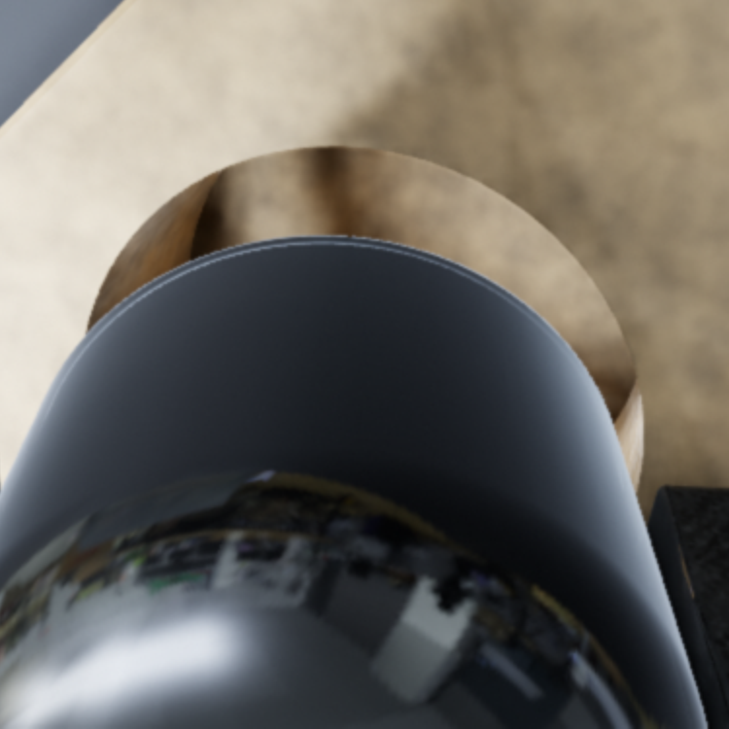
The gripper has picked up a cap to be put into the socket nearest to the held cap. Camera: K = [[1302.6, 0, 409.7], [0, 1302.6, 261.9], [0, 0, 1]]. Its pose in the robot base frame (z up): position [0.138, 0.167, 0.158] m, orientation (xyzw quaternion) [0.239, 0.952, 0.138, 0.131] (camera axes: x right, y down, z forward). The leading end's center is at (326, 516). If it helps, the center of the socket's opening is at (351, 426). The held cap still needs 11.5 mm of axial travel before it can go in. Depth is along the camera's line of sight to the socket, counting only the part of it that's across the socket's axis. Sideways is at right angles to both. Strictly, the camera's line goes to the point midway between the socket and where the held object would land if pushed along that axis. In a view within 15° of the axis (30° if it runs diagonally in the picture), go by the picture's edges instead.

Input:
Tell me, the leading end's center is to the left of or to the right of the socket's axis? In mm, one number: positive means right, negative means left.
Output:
2
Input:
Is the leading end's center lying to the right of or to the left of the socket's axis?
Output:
Right
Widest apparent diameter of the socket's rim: 576 px
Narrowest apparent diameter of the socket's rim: 505 px
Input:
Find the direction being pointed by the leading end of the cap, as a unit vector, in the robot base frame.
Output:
[0.17, -0.13, -0.98]
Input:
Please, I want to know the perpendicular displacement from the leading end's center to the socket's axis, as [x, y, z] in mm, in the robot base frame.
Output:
[-1.3, -2.9, 0.0]
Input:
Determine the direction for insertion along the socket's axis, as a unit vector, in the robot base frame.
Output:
[0.00, 0.00, -1.00]
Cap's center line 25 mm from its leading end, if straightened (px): (240, 695)
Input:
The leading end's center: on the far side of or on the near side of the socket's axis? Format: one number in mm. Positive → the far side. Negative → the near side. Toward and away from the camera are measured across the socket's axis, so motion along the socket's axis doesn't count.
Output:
3
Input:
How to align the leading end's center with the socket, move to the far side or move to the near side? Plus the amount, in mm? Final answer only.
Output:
Near side, 3 mm
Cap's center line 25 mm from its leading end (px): (313, 706)
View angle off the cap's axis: 32°
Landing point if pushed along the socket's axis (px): (355, 455)
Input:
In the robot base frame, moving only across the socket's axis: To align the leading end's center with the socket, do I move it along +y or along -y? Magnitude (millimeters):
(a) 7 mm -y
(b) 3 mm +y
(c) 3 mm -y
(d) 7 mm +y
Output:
c
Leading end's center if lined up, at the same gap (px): (322, 484)
